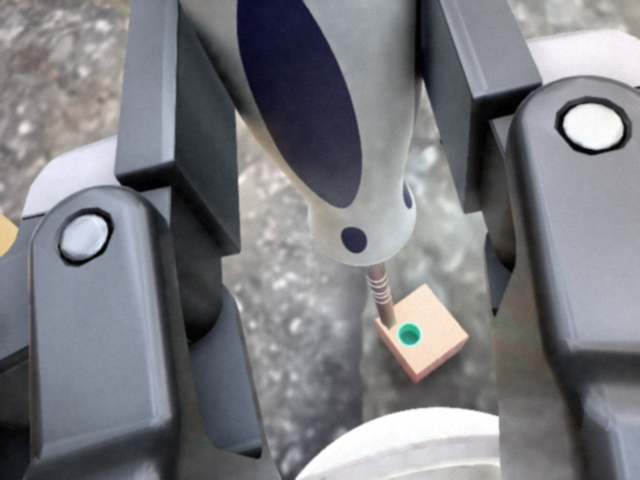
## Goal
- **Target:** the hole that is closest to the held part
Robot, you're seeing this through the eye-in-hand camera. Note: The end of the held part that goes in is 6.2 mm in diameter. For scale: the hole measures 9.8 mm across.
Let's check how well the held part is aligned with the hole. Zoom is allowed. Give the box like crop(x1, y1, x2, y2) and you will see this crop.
crop(340, 270, 450, 380)
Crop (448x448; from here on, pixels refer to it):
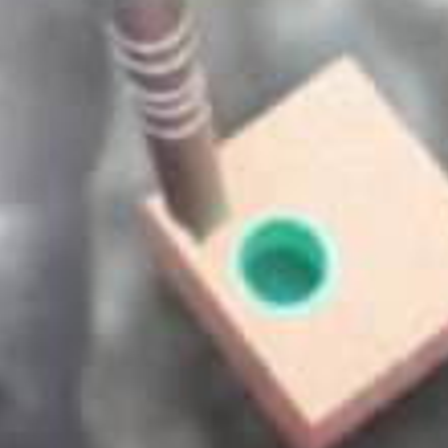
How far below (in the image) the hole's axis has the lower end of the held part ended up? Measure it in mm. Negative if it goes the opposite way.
0
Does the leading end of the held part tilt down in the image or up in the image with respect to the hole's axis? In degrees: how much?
4.2 degrees down
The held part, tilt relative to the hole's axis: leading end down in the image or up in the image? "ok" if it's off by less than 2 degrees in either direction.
down
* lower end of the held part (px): (205, 234)
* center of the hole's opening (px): (282, 261)
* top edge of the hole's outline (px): (280, 218)
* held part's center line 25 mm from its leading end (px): (187, 165)
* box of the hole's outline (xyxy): [238, 218, 327, 305]
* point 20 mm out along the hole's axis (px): (284, 227)
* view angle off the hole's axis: 10.2 degrees
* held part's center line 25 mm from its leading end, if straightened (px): (198, 184)
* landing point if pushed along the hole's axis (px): (209, 265)
